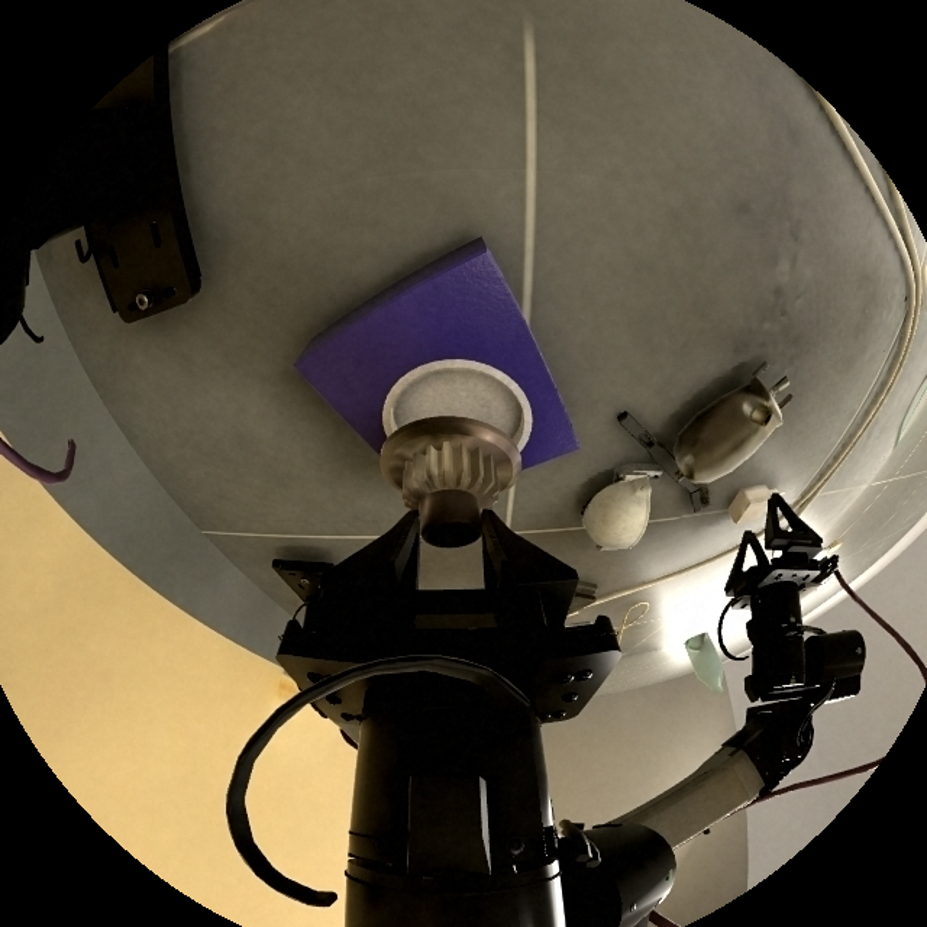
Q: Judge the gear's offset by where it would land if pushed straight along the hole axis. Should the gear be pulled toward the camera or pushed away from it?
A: pulled
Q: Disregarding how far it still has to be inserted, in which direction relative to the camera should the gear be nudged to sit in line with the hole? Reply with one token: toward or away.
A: toward
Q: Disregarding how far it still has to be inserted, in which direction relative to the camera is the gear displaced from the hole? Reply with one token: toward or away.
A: away
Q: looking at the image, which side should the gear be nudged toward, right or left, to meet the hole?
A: right
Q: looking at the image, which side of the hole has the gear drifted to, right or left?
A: left
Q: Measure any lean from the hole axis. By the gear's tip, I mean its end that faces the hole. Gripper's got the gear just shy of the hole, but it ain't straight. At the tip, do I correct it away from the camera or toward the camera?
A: Away
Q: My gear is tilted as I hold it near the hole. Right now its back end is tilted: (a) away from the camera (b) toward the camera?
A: a
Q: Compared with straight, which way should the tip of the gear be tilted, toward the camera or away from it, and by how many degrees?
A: Away from the camera, 8°
